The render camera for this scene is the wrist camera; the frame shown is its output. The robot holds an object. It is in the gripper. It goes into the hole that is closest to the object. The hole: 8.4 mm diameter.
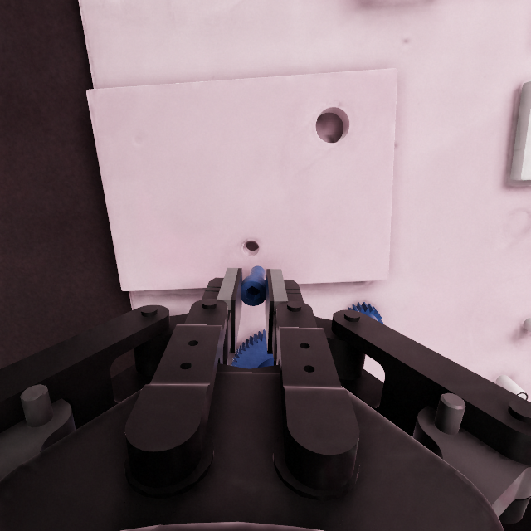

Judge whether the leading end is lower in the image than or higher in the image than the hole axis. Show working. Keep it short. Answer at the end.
Leading end at (257, 272), hole at (250, 248)
Gap along the axis ≈ 10.3 mm
Pushed straight in, it lands at (258, 267)
Its miss has a component of 18.8 px toward the bottom of the picture
Scale that way ≈ 1.79 px/mm
Offset = 18.8 / 1.79 = 10.5 mm
Final answer: Lower

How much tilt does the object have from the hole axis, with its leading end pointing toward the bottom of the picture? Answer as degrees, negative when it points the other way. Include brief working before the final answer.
Leading end at (257, 272)
20 mm back along its center line: (254, 288)
If it were straight, that would be at (255, 285)
The difference has a component of 2.9 px toward the bottom of the picture
At about 2.06 px/mm, that's 2.9 / 2.06 = 1.4 mm
Its tail end leans asin(1.4 / 20) = 4° that way, so its leading end points toward the top of the picture
Final answer: -4
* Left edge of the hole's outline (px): (243, 248)
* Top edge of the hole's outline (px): (250, 240)
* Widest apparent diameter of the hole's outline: 16 px
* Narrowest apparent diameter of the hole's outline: 15 px
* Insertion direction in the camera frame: [0.03, -0.27, 0.96]
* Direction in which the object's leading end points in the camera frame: [0.06, -0.33, 0.94]
